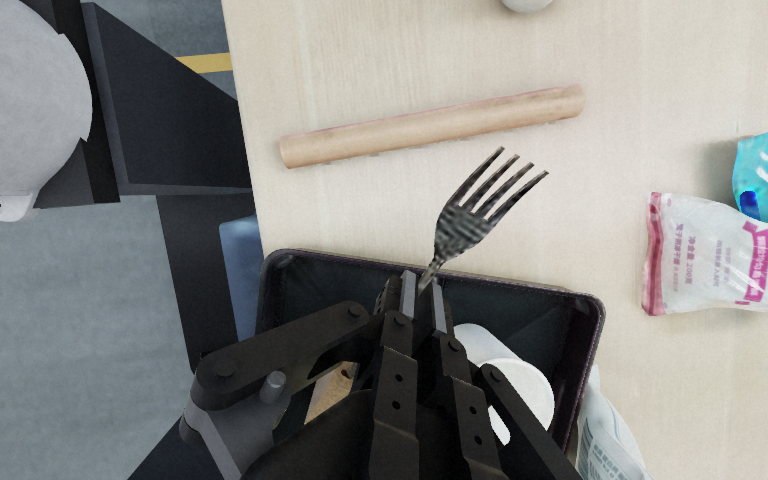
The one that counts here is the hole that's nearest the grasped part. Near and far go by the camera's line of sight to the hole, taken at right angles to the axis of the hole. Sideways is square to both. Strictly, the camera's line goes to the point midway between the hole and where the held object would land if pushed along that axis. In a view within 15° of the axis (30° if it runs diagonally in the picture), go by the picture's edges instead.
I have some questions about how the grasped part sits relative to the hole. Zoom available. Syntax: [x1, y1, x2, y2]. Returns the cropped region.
[290, 320, 390, 420]
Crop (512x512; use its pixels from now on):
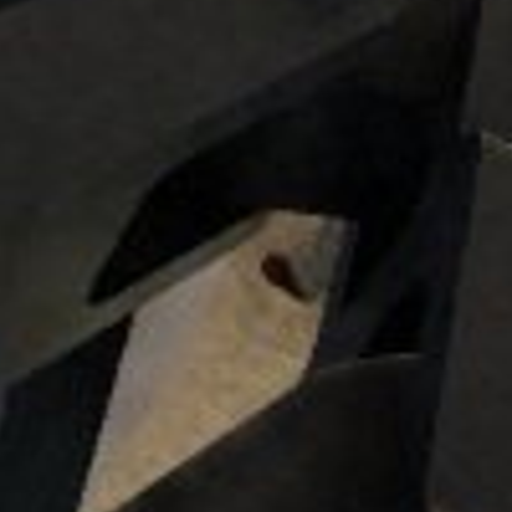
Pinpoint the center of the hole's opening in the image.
(303, 283)
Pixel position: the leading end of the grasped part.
(311, 294)
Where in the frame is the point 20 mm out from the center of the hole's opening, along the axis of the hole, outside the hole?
(358, 202)
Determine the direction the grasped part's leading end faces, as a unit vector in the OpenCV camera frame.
[-0.43, 0.72, 0.55]
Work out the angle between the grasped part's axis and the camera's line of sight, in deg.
35
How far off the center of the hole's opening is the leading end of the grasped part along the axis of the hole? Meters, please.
0.0020 m
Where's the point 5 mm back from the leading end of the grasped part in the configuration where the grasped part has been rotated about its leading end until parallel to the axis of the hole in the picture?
(325, 275)
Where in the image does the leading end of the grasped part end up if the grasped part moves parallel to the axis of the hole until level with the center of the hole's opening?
(306, 302)
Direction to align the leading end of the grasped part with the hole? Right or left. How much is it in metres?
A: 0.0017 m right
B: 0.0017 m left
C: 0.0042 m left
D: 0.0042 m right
B
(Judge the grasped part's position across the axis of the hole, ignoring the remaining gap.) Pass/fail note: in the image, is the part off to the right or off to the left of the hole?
Off to the right
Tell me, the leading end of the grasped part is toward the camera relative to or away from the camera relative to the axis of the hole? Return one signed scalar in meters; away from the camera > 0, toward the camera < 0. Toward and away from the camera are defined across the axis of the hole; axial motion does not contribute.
-0.0019
